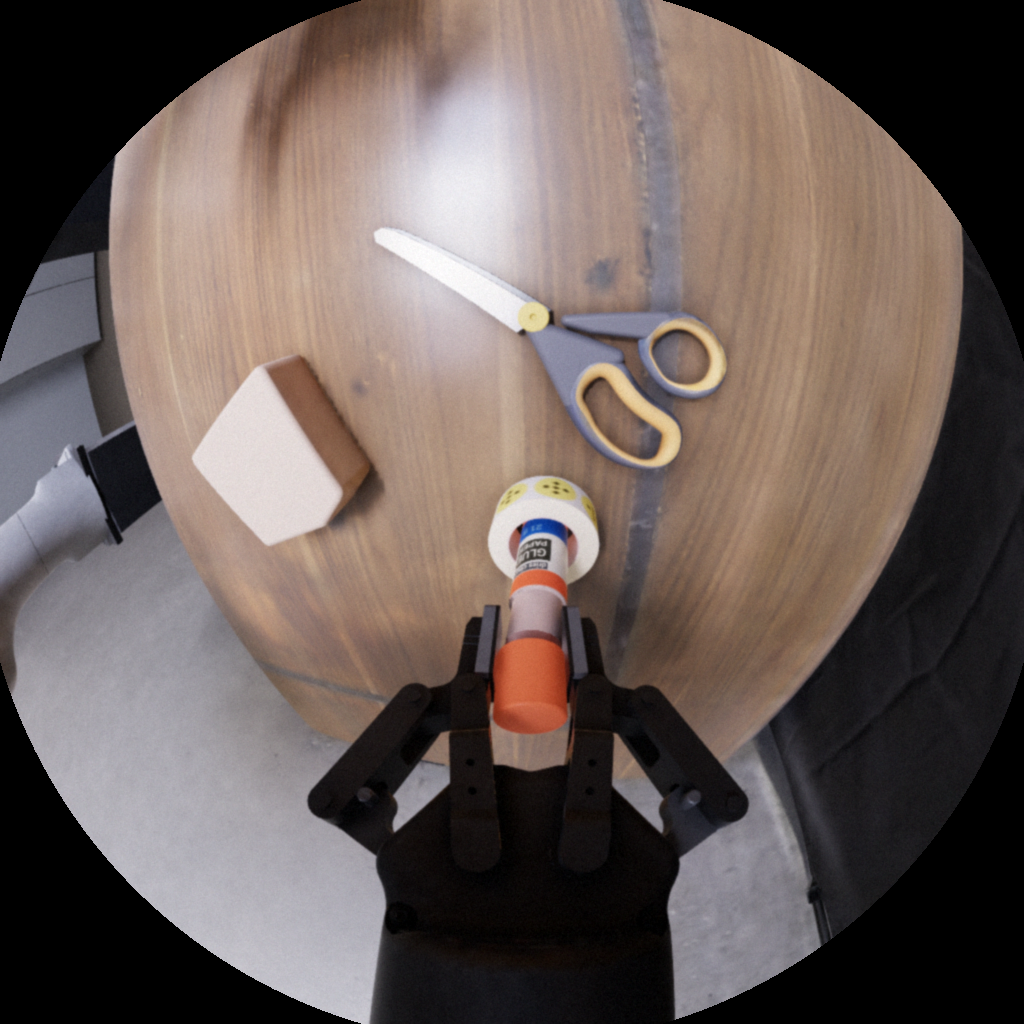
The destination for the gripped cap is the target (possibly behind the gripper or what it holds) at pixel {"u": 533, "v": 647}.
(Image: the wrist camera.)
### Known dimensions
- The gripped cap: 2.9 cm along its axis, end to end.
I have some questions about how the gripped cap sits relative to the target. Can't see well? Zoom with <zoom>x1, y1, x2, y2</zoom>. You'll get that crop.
<zoom>470, 600, 620, 750</zoom>
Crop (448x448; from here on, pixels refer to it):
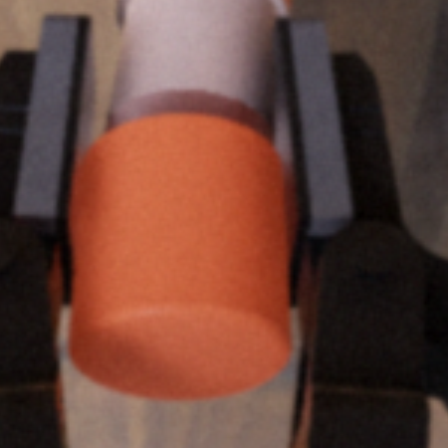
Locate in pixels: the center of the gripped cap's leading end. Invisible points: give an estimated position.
[181, 173]
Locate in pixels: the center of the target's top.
[189, 142]
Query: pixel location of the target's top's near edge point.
[195, 88]
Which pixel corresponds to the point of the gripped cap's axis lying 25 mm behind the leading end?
[180, 336]
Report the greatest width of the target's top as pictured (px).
172 px
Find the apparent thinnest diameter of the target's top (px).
102 px
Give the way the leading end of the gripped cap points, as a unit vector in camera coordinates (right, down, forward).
[0.04, -0.53, 0.85]
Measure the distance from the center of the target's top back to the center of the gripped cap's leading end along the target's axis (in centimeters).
0.7 cm
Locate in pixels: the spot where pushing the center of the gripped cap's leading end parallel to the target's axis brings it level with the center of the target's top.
[186, 135]
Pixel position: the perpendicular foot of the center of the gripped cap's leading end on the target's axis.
[185, 181]
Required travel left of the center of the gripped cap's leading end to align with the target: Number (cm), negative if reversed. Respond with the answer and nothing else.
-0.1
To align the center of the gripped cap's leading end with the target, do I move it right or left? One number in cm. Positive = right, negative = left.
0.1
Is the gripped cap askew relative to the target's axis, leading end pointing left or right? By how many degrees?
Left, 5 deg
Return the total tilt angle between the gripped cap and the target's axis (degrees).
5 deg
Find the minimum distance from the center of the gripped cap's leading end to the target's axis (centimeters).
0.2 cm
